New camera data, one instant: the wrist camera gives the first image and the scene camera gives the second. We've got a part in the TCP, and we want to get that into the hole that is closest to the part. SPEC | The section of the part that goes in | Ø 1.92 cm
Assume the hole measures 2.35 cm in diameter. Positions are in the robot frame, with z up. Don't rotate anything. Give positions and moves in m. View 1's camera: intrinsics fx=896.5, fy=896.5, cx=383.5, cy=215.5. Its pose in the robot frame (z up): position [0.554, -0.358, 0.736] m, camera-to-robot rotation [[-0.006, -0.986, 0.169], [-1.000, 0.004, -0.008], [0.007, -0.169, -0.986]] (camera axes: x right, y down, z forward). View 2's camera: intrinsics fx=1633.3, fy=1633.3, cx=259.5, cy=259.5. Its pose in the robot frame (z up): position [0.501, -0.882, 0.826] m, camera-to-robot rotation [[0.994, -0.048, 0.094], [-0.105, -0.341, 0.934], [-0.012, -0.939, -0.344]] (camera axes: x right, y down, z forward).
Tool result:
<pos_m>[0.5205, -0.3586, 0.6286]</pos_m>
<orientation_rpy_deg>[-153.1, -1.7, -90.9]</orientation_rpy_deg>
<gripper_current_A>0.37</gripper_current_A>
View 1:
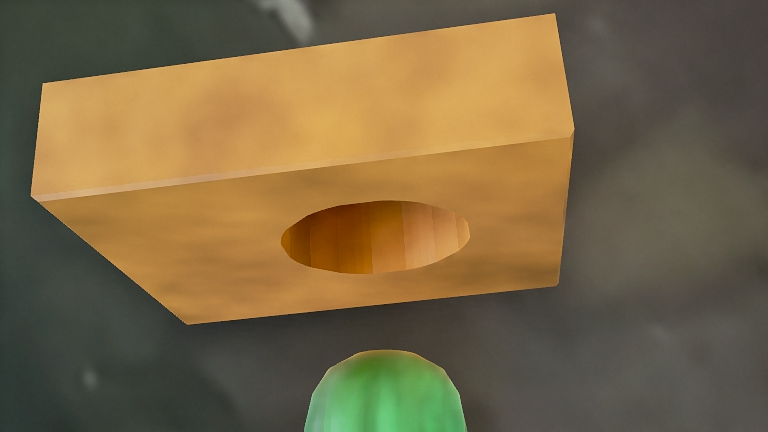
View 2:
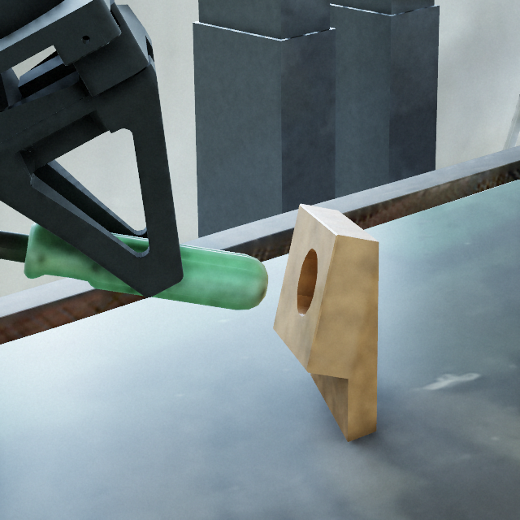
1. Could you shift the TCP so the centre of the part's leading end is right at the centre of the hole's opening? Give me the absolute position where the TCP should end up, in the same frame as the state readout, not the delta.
[0.5346, -0.3574, 0.6289]

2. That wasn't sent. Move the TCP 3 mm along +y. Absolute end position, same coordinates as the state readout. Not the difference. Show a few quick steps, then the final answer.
Now at [0.5205, -0.3586, 0.6286]
Move by [0.0000, 0.0030, 0.0000]
x: 0.5205 + 0.0000 = 0.5205
y: -0.3586 + 0.0030 = -0.3556
z: 0.6286 + 0.0000 = 0.6286
Answer: [0.5205, -0.3556, 0.6286]

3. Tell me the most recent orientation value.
[-153.1, -1.7, -90.9]
